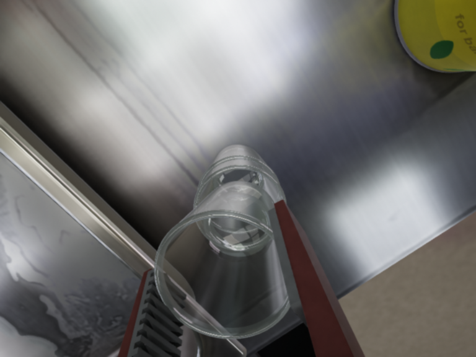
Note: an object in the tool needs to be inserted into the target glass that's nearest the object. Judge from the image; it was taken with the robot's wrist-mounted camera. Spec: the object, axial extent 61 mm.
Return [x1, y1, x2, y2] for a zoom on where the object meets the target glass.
[120, 140, 320, 340]
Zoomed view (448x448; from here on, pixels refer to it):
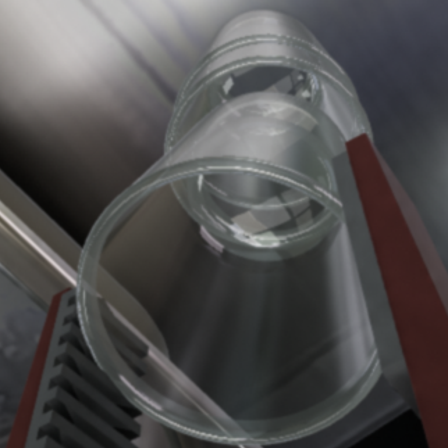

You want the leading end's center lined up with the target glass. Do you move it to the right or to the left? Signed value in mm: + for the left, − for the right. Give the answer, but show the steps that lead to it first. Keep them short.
Leading end at (269, 168), target glass at (269, 158)
Gap along the axis ≈ 4.3 mm
Pushed straight in, it lands at (269, 160)
Its miss has a component of 0.6 px to the left
Scale that way ≈ 4.05 px/mm
Offset = 0.6 / 4.05 = 0.1 mm
Answer: -0.1

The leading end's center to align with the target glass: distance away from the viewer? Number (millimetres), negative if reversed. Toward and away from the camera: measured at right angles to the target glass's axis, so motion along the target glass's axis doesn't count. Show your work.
Leading end at (269, 168), target glass at (269, 158)
Gap along the axis ≈ 4.3 mm
Pushed straight in, it lands at (269, 160)
Its miss has a component of 2.7 px away from the viewer
Scale that way ≈ 3.68 px/mm
Offset = 2.7 / 3.68 = 0.7 mm
Answer: -0.7

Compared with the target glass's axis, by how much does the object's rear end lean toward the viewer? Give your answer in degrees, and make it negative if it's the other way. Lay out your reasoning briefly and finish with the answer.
Leading end at (269, 168)
50 mm back along its center line: (240, 281)
If it were straight, that would be at (277, 293)
The difference has a component of 13.3 px toward the viewer
At about 4.91 px/mm, that's 13.3 / 4.91 = 2.7 mm
Its rear end leans asin(2.7 / 50) = 3° that way, so its leading end points away from the viewer
Answer: 3

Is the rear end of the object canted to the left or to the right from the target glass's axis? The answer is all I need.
Left

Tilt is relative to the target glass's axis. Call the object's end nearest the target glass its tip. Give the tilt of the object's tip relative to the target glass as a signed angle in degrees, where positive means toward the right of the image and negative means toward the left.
+7°
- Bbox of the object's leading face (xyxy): [188, 89, 352, 242]
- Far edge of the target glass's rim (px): (274, 242)
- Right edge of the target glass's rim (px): (366, 151)
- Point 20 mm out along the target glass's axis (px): (272, 196)
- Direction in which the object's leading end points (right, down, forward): [0.11, -0.28, 0.95]
